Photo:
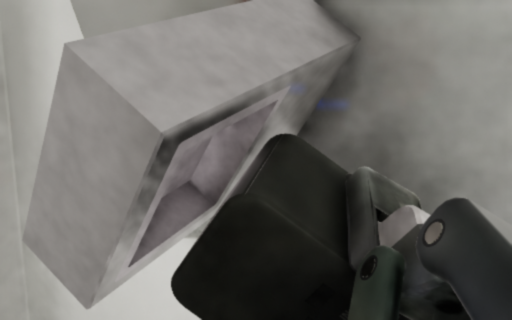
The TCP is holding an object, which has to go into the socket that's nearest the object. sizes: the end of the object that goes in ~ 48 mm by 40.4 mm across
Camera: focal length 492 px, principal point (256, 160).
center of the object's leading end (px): (222, 202)
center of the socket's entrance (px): (203, 183)
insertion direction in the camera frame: [-0.73, -0.65, 0.21]
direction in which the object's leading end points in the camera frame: [-0.81, -0.59, -0.02]
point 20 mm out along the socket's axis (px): (254, 231)
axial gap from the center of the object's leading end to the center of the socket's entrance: 6 mm
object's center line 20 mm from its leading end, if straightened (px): (271, 248)
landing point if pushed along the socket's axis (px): (208, 189)
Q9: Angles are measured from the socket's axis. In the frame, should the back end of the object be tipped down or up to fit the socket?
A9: down
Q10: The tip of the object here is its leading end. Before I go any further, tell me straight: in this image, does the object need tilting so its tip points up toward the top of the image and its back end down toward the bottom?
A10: Yes
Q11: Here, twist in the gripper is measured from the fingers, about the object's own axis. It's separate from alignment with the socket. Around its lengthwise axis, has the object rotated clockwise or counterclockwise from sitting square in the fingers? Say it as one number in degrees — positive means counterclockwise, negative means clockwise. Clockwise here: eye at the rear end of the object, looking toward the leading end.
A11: 1
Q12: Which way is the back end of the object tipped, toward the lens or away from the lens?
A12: Away from the lens
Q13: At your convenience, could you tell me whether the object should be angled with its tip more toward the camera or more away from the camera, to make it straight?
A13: Away
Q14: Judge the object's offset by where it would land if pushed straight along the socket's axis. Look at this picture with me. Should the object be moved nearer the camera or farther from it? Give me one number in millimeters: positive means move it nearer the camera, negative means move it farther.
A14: +9 mm
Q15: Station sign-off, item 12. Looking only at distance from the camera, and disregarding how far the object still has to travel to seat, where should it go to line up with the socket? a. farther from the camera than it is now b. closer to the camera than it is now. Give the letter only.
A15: b
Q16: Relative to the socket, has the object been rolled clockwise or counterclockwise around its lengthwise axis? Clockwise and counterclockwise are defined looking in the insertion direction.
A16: clockwise
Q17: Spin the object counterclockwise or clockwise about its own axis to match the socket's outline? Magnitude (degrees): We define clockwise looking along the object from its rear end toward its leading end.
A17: 8 degrees counterclockwise
